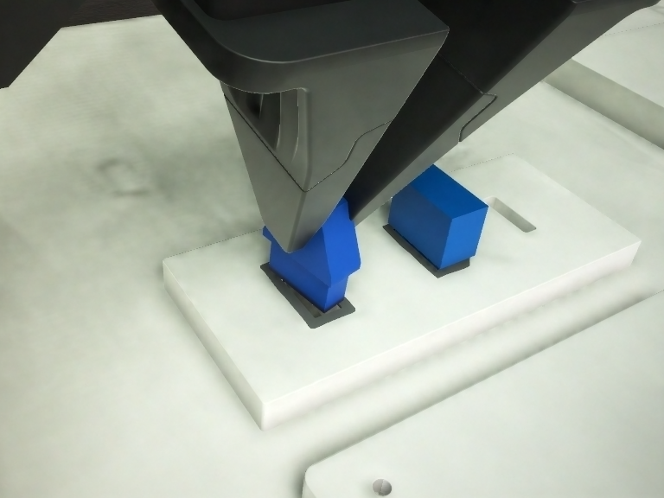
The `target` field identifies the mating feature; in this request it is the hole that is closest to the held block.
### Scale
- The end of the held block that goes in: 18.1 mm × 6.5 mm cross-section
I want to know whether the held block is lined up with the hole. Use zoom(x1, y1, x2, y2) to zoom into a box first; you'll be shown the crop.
zoom(220, 200, 370, 350)
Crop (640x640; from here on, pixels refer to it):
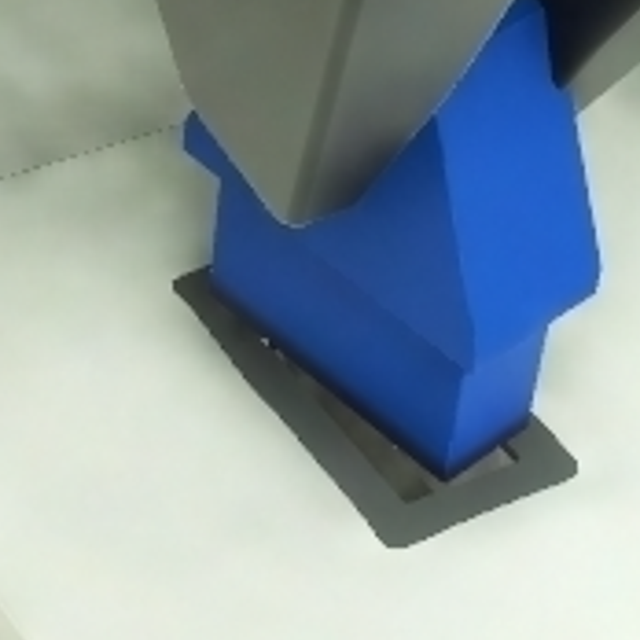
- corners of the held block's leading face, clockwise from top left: (207, 293), (293, 242), (529, 426), (444, 484)
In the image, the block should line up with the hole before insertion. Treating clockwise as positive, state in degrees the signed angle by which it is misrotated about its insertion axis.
-13.5°
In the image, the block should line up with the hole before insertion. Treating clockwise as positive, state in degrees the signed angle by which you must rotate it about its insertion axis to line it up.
+13.5°
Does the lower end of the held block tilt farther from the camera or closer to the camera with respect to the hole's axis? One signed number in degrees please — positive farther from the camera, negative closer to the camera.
4.0
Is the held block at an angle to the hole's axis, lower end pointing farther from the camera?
yes
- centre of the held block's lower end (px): (366, 359)
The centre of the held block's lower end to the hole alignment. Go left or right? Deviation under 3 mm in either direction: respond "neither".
neither
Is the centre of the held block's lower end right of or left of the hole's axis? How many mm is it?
left, 0.2 mm
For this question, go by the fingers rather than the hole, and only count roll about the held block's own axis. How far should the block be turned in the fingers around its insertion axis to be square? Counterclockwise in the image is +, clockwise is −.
-11.5°
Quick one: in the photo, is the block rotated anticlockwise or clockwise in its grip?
It's rotated anticlockwise in its grip.
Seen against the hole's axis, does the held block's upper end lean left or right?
right
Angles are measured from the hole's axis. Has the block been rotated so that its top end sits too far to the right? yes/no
yes
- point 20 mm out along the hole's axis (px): (397, 74)
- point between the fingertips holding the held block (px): (361, 142)
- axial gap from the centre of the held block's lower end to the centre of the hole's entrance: 1.2 mm
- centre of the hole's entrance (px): (368, 373)
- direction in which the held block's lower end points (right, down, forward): [-0.13, 0.73, 0.67]
